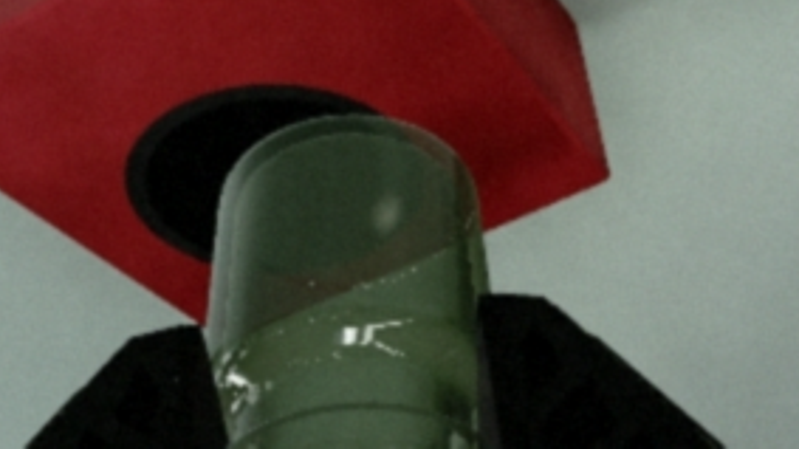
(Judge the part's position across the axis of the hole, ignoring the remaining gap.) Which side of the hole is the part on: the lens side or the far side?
the lens side
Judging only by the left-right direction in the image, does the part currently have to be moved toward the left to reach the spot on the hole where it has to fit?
Yes
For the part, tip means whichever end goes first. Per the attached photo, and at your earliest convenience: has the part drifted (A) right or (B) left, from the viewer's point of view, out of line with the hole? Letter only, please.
A
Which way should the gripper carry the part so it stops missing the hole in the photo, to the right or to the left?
It should carry it to the left.
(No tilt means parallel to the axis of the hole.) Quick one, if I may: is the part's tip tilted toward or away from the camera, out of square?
Away
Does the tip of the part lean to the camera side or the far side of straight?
It leans to the far side, by 5°.
